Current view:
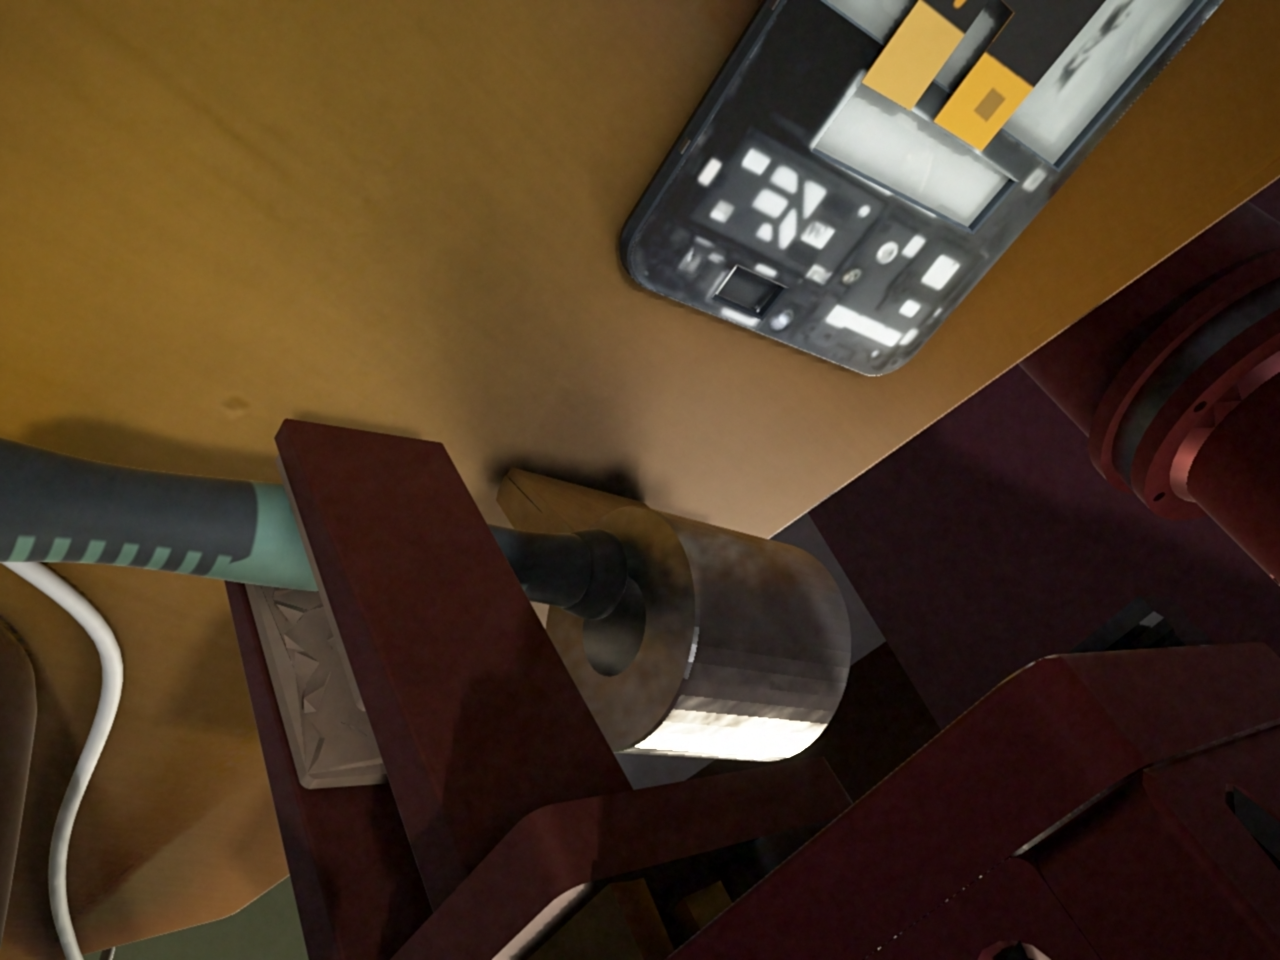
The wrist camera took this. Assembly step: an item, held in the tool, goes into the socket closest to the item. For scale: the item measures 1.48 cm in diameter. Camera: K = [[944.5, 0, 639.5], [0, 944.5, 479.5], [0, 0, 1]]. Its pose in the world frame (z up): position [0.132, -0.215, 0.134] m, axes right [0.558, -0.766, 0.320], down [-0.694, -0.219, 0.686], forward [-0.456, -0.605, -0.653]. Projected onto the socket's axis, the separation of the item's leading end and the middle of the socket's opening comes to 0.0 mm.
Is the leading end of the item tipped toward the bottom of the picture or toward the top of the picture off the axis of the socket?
Up

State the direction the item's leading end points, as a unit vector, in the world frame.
[0.00, -1.00, -0.08]

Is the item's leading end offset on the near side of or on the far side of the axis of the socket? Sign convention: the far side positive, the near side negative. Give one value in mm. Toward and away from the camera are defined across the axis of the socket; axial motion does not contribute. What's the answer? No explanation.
4

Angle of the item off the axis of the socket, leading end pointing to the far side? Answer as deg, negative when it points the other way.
4

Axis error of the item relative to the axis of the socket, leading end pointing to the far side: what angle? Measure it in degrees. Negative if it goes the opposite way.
4

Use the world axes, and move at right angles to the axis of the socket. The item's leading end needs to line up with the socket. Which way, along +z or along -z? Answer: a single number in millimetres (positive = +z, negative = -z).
8

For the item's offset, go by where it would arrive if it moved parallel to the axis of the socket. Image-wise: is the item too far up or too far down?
Too far up

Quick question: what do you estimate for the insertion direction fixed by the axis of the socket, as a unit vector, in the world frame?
[0.00, -1.00, 0.00]
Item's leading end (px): [606, 575]
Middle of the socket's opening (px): [613, 624]
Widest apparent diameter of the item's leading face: 82 px
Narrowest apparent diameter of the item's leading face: 53 px
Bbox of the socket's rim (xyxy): [582, 574, 645, 676]
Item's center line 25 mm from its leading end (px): [479, 559]
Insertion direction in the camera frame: [0.77, 0.22, 0.60]
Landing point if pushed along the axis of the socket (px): [607, 575]
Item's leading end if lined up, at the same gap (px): [612, 624]
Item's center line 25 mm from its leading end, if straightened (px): [475, 549]
